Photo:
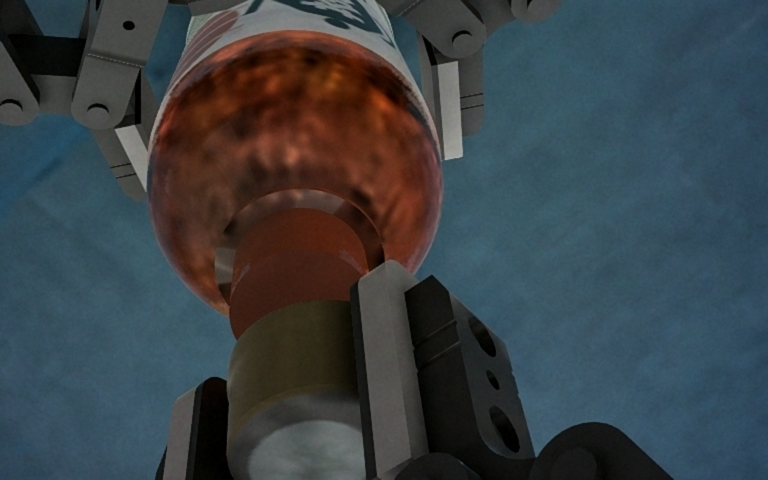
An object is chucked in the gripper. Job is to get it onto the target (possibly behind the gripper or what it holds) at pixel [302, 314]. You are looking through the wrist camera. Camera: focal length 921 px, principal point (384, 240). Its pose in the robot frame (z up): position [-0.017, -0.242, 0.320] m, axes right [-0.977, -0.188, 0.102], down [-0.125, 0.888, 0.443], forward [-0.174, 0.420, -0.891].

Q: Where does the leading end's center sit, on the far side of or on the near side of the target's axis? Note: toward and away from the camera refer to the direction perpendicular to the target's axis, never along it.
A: Far side
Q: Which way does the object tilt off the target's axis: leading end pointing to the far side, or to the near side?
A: Near side
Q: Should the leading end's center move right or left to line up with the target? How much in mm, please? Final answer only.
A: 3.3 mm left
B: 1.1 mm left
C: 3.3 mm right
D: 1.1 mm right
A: A
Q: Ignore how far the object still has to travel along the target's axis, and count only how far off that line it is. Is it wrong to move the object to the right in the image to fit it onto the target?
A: Yes
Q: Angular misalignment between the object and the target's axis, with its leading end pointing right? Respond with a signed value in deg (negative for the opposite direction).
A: 2
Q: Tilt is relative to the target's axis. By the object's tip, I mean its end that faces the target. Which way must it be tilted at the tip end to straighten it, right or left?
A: left
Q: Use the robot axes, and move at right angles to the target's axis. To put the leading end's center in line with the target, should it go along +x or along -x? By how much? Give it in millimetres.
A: +x, 3.6 mm
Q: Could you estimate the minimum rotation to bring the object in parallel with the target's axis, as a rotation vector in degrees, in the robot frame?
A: [12, 1, 0]
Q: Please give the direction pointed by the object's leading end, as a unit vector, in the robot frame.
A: [0.01, -0.21, -0.98]
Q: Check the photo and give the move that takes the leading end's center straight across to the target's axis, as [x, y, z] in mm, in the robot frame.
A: [3.6, -1.0, 0.0]
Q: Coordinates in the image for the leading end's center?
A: (326, 370)
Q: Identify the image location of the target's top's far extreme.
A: (306, 374)
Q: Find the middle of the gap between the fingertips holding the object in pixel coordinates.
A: (321, 389)
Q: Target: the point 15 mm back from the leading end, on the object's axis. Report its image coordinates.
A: (328, 445)
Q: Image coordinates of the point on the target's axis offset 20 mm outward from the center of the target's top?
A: (305, 381)
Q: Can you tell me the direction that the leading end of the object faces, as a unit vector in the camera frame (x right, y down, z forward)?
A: [-0.07, -0.62, 0.78]
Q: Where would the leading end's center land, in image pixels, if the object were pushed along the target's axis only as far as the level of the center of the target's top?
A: (322, 321)
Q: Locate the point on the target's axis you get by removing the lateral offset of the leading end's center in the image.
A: (304, 363)
